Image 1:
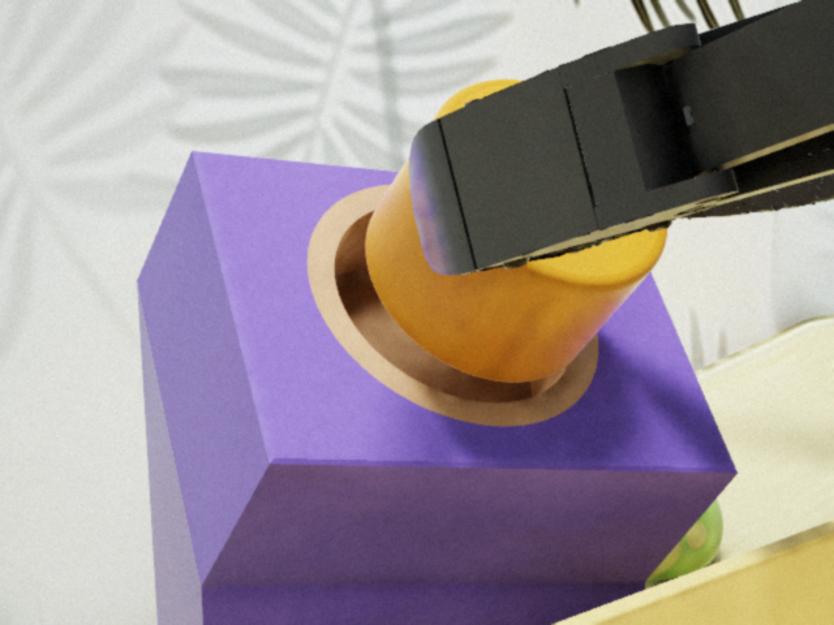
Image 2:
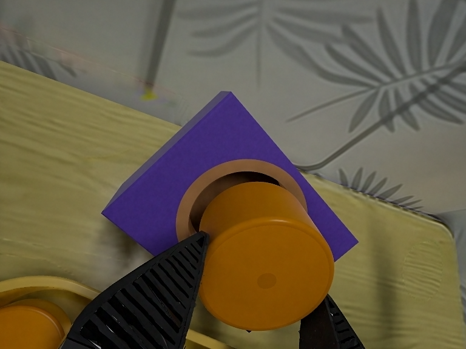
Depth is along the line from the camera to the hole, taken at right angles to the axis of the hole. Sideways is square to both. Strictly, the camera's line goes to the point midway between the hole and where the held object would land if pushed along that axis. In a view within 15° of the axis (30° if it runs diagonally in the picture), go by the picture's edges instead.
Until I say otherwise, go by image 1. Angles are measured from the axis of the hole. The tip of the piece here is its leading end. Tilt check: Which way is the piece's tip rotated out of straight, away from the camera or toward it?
The tip is rotated 4° away from the camera.
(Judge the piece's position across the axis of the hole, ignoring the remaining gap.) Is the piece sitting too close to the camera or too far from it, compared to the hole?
Too far
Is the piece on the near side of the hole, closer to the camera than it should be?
No
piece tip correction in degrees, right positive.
4
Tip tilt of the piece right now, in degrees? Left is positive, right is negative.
+4°
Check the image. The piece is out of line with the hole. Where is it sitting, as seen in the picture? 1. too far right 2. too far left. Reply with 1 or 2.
1
